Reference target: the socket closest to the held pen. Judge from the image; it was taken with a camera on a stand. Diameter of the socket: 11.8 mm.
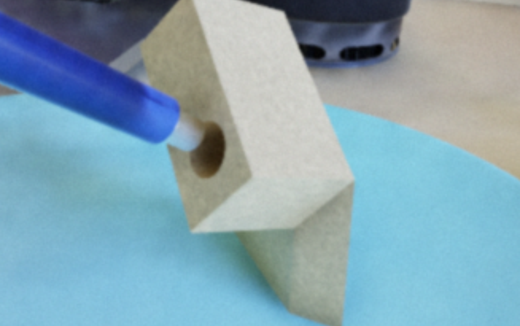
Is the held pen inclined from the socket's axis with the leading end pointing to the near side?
no
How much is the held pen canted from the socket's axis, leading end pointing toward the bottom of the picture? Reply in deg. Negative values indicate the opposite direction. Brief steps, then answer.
Leading end at [194, 136]
30 mm back along its center line: [70, 81]
If it were straight, that would be at [51, 125]
The difference has a component of 44.7 px toward the top of the picture
At about 5.85 px/mm, that's 44.7 / 5.85 = 7.6 mm
Its rear end leans asin(7.6 / 30) = 15° that way, so its leading end points toward the bottom of the picture
Answer: +15
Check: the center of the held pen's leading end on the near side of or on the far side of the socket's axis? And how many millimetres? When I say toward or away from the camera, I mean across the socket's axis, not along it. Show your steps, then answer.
Leading end at [194, 136], socket at [207, 149]
Gap along the axis ≈ 2.0 mm
Pushed straight in, it lands at [202, 136]
Its miss has a component of 5.4 px to the far side
Scale that way ≈ 2.99 px/mm
Offset = 5.4 / 2.99 = 1.8 mm
Answer: far side, 1.8 mm
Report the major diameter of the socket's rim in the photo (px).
58 px
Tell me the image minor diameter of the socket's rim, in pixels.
35 px
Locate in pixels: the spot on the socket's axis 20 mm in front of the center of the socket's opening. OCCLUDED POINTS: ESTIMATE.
[118, 144]
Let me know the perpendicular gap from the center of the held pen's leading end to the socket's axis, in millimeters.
3.1 mm
